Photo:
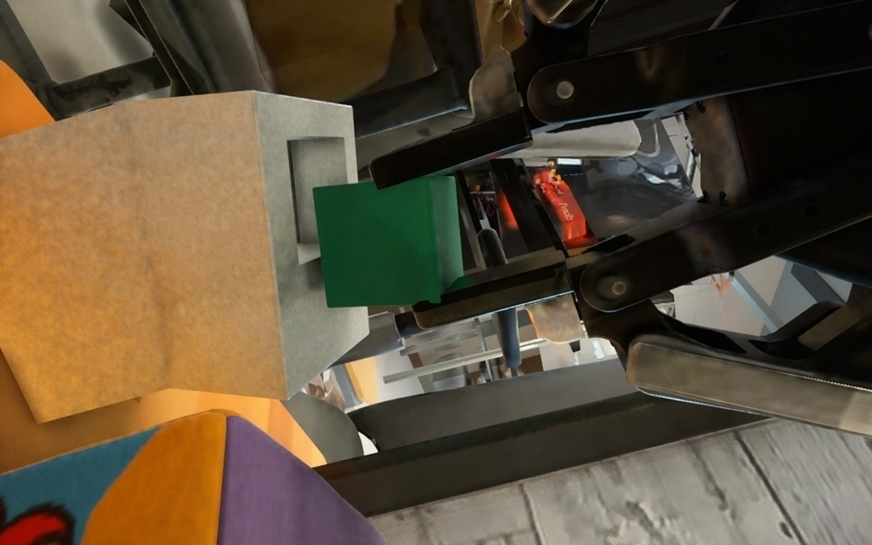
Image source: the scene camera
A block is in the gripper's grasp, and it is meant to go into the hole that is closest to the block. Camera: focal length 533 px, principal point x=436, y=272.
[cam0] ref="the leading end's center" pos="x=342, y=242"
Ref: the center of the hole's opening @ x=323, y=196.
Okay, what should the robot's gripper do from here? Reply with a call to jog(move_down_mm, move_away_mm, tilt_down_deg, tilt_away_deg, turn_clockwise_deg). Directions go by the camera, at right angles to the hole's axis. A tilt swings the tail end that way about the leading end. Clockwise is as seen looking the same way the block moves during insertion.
jog(-12.3, -1.2, 4, -3, -3)
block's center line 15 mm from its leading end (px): x=395, y=238
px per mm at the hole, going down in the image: 3.8
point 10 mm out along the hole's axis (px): x=357, y=195
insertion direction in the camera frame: [-0.96, -0.02, 0.29]
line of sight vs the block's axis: 66°
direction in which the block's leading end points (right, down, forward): [-0.97, 0.06, 0.25]
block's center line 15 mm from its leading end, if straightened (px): x=395, y=242
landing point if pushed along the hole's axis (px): x=327, y=242
